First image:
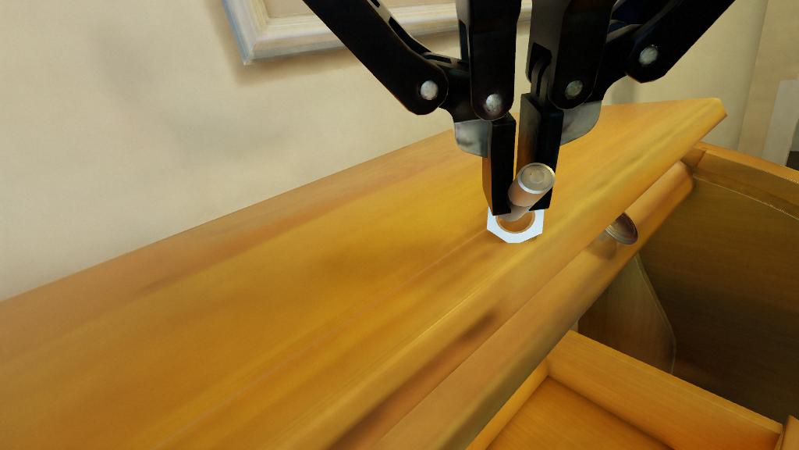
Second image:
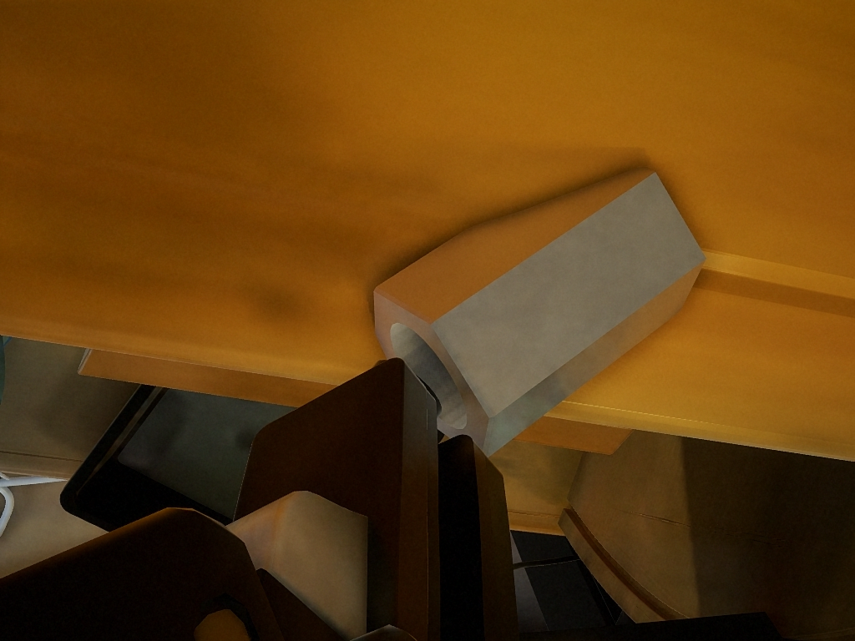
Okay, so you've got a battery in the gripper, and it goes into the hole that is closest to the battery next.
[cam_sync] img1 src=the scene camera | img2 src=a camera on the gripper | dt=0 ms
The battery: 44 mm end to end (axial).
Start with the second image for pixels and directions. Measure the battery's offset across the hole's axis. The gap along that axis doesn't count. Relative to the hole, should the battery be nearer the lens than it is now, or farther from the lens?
Farther

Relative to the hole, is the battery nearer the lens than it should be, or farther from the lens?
Nearer

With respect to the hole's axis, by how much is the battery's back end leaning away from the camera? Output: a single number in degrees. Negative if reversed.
-6

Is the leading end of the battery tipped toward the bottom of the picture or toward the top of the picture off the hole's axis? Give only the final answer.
Up

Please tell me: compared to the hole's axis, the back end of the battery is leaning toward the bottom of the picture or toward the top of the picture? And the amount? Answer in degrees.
17 deg down

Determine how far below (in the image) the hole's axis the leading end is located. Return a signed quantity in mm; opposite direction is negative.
-0.3

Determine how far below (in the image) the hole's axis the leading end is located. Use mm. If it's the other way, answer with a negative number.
-0.3
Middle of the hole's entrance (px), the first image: [514, 215]
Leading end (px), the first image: [509, 210]
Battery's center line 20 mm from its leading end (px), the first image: [520, 198]
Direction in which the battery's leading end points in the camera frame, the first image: [0.15, 0.19, 0.97]
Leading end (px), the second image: [409, 386]
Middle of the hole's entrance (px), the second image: [427, 376]
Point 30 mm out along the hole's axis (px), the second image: [231, 513]
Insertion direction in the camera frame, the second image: [0.78, -0.52, 0.34]
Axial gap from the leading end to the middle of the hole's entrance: 3.8 mm
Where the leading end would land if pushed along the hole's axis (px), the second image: [432, 370]
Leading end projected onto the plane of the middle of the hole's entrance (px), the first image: [509, 210]

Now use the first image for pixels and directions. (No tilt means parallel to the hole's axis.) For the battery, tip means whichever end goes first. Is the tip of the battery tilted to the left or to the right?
The tip is tilted to the left.

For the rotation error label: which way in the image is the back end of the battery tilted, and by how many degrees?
Right, 10°
